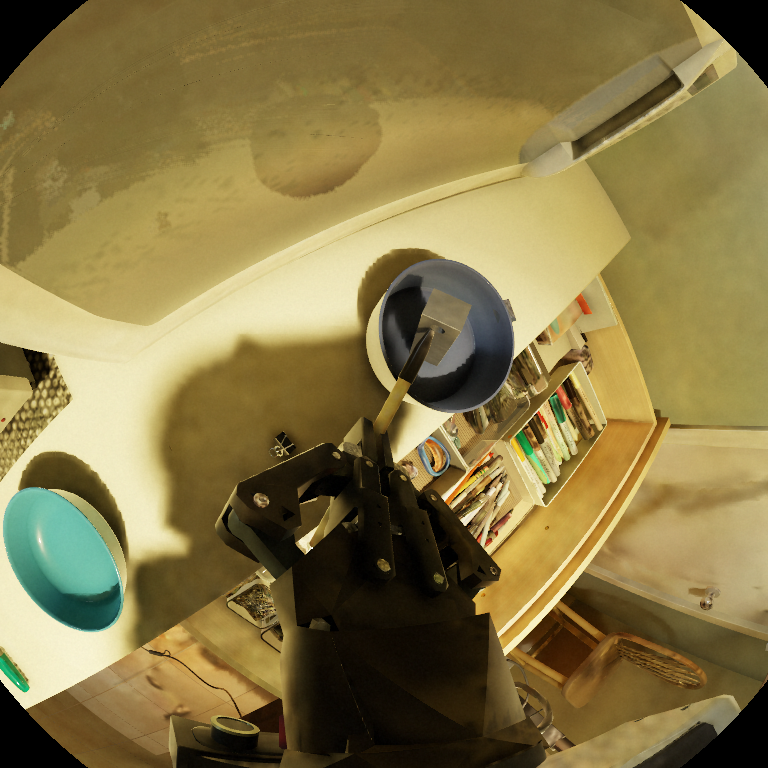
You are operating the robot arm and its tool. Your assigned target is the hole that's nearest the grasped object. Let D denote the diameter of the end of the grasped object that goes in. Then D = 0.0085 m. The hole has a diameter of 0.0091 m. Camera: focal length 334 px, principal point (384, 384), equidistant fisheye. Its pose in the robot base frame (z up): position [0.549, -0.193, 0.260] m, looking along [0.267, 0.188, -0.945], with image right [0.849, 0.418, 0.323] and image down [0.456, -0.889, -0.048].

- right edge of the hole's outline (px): (444, 332)
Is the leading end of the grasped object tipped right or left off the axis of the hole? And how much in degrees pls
right, 4°
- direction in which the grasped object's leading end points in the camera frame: [0.47, -0.88, 0.07]
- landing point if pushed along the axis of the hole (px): (432, 328)
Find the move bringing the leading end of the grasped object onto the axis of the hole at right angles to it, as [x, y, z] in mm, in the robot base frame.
[2.3, 0.0, 2.5]
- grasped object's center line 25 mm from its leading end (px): (412, 367)
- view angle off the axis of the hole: 67°
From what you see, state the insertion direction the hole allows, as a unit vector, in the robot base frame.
[0.00, 1.00, 0.00]
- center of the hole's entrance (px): (437, 329)
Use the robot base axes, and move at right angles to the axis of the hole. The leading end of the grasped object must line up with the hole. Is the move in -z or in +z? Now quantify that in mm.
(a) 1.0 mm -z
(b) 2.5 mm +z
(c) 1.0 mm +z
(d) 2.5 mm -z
b
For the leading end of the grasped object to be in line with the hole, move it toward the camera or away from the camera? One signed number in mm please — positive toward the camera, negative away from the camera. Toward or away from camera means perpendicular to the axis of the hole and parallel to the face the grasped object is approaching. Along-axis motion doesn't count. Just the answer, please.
1.6
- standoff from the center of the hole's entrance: 1.5 mm
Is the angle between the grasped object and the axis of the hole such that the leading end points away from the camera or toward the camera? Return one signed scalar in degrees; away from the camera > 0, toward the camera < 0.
-7
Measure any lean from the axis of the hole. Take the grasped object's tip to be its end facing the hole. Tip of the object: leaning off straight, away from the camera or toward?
Toward
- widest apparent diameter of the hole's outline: 16 px
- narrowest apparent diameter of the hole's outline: 6 px
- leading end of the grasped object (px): (431, 330)
